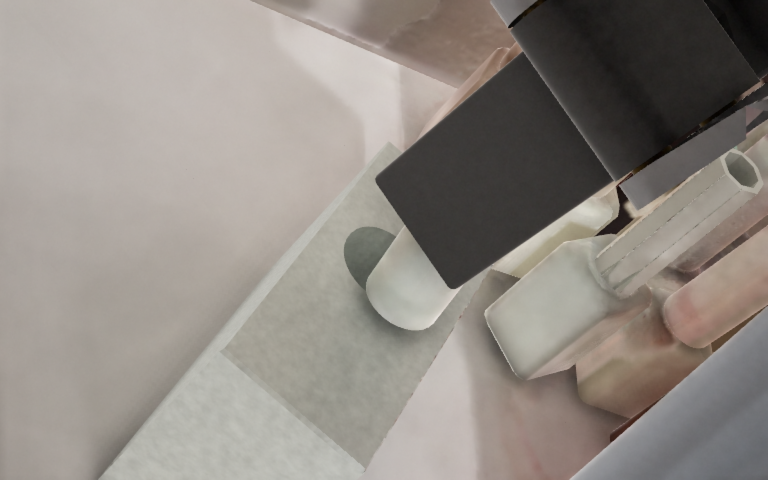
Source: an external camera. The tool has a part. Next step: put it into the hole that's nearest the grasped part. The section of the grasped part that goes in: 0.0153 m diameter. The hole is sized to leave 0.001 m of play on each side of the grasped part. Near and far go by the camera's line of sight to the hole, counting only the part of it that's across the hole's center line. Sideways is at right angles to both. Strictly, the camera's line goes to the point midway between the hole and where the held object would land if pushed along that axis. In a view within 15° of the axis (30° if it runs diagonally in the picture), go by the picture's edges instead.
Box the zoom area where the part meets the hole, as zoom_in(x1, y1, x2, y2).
zoom_in(290, 130, 600, 440)
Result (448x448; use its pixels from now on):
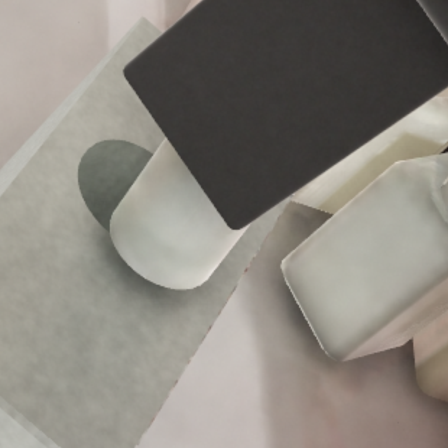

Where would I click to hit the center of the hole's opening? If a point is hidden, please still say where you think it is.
[133, 194]

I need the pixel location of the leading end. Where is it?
[156, 250]

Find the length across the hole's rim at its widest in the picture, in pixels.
129

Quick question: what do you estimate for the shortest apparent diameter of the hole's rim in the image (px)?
88

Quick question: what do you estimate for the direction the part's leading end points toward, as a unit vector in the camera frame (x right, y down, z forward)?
[-0.44, 0.62, 0.65]

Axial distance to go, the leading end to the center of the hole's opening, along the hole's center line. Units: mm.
1 mm

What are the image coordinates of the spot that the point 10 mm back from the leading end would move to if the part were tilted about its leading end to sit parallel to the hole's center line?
[198, 211]

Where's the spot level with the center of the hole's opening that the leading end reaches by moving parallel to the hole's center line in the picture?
[152, 254]

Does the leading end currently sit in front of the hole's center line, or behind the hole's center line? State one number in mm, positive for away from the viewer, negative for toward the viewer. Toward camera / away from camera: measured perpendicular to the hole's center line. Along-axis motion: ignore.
-6

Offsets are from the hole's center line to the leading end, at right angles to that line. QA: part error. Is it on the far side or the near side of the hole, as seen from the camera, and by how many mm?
Near side, 6 mm

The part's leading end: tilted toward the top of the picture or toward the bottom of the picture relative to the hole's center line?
Down

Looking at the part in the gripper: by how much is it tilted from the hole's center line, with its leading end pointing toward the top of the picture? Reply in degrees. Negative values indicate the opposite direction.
-7.6
